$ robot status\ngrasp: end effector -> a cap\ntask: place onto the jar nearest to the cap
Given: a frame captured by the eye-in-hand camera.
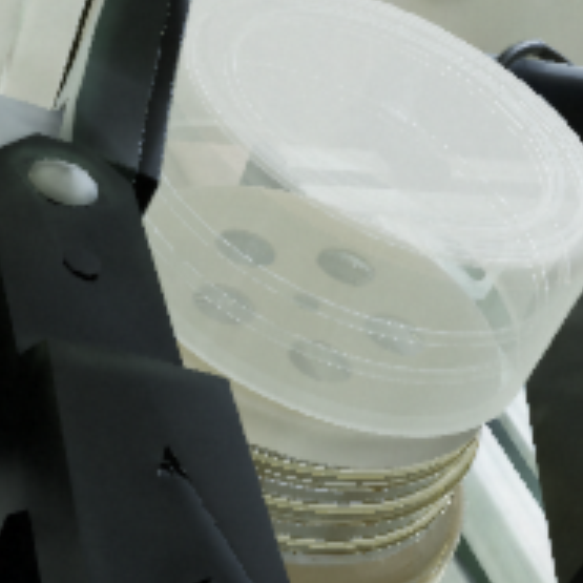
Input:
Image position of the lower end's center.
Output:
[312, 265]

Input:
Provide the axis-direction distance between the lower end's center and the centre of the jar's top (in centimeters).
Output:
0.46 cm

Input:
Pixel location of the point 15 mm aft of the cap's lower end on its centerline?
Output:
[380, 138]

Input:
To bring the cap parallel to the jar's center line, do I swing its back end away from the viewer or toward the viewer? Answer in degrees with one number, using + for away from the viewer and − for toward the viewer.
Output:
0

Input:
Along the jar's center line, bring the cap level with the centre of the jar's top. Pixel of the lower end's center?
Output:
[297, 305]

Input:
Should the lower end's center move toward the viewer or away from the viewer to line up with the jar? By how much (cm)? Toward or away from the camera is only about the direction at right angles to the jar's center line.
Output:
away, 0.16 cm

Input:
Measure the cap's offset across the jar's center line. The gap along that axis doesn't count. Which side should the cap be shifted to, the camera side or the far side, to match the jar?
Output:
The far side, 1.6 mm.

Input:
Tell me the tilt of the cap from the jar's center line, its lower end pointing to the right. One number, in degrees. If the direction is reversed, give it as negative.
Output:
-6

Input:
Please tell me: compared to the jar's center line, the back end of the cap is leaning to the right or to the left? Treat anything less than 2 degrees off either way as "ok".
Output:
right

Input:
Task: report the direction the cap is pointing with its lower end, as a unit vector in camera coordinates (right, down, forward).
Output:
[-0.38, 0.79, 0.48]

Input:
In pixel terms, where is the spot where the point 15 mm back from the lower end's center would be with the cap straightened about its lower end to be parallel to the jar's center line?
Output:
[363, 130]

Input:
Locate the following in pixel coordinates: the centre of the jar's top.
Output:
[307, 299]

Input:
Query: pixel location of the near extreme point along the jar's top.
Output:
[262, 416]

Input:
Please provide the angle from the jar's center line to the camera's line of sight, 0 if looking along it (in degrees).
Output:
58 degrees
